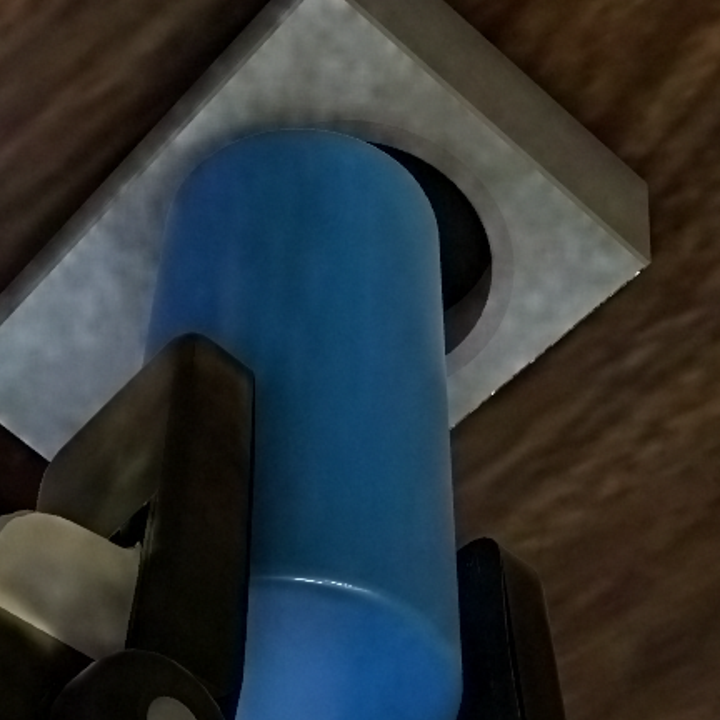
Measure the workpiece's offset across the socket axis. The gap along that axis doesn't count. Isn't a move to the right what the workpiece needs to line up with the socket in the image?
Yes
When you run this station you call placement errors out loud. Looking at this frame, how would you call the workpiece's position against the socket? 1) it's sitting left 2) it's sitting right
1
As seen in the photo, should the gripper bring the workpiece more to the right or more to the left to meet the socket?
It should bring it more to the right.
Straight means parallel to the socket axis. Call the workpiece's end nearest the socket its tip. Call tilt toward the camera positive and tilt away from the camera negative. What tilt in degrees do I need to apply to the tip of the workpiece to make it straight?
-7°
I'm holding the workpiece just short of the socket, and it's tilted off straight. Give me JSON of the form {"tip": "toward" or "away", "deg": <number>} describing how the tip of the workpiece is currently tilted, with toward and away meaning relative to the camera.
{"tip": "toward", "deg": 7}
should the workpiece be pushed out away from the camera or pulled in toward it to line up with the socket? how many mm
pushed out away from the camera, 3.4 mm
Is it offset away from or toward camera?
Toward
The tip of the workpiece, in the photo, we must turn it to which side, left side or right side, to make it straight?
right
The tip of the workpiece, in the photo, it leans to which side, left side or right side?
left
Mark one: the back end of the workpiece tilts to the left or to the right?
right
